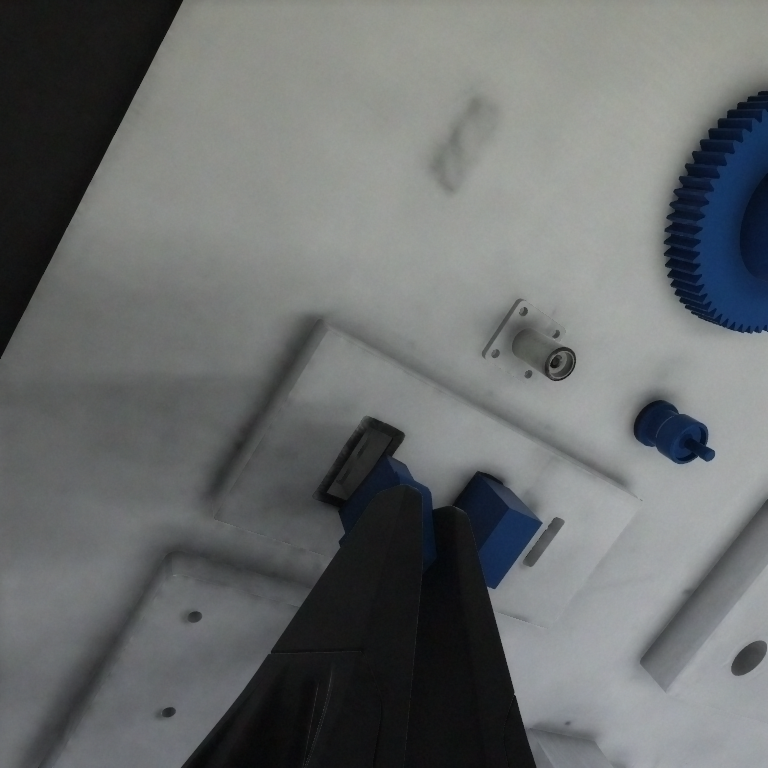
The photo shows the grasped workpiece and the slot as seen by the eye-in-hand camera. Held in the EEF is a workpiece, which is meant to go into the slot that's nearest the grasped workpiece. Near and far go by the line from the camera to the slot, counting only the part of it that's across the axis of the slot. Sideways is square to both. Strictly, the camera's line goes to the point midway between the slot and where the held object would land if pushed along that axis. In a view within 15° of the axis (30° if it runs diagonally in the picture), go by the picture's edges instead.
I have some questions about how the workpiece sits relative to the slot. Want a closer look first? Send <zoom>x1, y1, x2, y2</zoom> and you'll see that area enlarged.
<zoom>280, 390, 470, 580</zoom>
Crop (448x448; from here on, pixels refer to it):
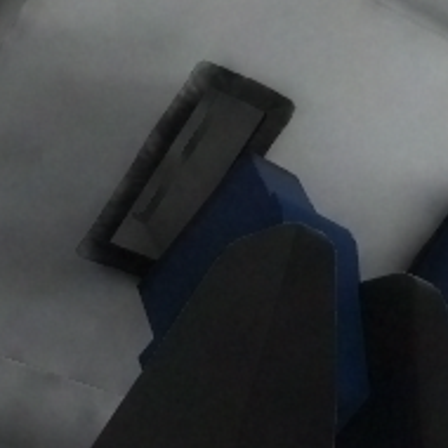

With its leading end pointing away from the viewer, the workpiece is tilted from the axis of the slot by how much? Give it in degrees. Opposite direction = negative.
-2

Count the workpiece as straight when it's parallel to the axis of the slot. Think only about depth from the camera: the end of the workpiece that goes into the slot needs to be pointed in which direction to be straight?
Away from the camera

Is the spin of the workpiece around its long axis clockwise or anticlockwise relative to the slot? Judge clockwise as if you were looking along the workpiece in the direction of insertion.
clockwise

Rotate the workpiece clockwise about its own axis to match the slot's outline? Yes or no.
no

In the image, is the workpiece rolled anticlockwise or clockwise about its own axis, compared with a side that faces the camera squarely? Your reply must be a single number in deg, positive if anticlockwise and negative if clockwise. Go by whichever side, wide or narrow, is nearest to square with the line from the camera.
33

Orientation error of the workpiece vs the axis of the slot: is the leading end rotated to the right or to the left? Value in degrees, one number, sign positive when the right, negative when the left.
5

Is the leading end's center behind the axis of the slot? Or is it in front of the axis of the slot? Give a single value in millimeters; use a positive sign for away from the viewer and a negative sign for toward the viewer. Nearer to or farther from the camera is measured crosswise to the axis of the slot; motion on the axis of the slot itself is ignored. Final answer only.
4.2

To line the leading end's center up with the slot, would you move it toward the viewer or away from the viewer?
toward

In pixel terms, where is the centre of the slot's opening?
[188, 179]

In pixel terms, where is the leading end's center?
[216, 231]

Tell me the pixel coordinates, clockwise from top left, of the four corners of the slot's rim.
[209, 85], [270, 113], [168, 268], [107, 244]

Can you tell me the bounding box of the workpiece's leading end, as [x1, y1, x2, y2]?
[136, 148, 297, 309]

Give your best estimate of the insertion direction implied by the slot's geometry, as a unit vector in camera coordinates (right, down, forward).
[-0.33, -0.38, 0.87]

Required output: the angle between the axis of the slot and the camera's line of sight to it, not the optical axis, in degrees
35°

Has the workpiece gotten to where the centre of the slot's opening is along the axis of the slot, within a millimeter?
no

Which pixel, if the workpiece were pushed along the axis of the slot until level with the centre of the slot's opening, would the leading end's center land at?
[204, 209]

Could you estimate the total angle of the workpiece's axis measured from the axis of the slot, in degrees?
5°
